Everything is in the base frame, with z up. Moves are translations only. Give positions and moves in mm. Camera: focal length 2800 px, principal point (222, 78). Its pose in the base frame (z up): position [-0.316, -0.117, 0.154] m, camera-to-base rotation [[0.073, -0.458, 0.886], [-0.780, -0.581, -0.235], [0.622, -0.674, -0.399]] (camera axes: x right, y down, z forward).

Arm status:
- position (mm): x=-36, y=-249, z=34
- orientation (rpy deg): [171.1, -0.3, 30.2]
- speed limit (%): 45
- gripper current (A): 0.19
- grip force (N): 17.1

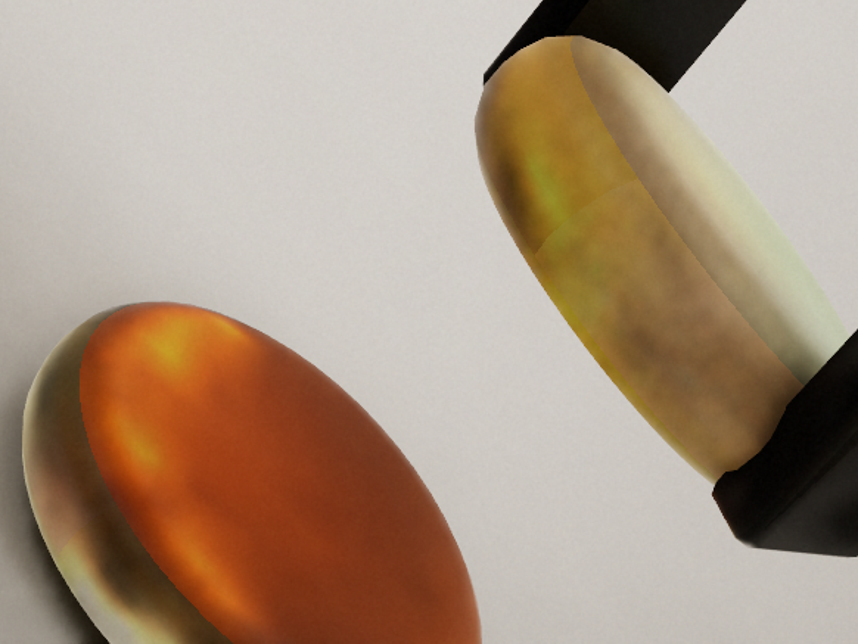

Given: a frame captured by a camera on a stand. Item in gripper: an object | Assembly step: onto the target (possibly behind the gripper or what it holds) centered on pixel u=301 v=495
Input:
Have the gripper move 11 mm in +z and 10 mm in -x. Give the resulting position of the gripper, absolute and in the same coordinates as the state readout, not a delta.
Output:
x=-46, y=-249, z=45

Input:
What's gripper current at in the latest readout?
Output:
0.19 A
